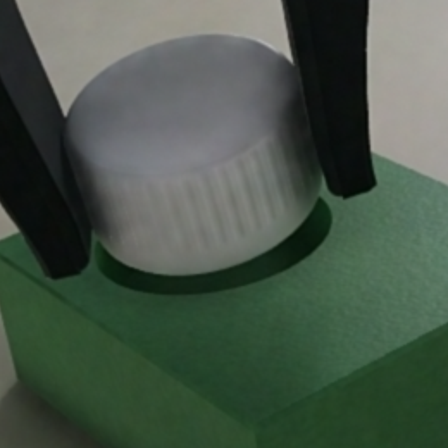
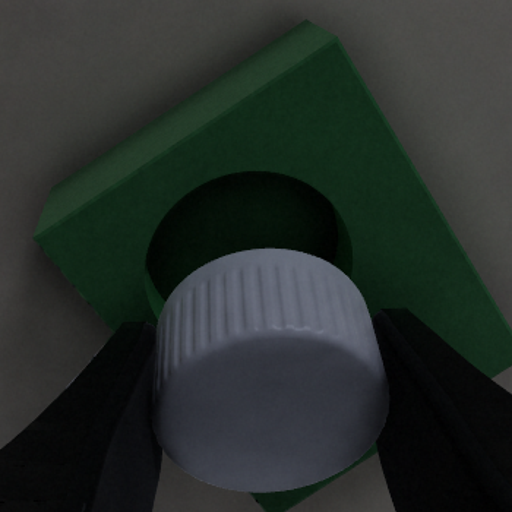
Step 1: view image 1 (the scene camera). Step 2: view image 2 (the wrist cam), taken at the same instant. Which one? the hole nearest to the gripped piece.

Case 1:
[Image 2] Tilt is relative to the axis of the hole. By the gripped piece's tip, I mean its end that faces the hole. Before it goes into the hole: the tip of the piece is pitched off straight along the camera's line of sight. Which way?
Toward the lens
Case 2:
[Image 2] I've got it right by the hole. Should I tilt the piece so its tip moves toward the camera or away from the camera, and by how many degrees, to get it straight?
Tip away from the camera, 11°
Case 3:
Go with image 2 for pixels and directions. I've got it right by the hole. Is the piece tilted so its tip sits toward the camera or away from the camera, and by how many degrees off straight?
Tip toward the camera, 11°
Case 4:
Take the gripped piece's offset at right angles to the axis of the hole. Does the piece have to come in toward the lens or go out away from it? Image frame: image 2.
in
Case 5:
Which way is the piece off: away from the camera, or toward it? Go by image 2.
away
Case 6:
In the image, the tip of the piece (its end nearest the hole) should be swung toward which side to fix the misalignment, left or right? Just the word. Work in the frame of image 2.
left
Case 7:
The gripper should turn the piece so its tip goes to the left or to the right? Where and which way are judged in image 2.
So the tip goes to the left.
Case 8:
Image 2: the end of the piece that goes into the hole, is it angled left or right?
right
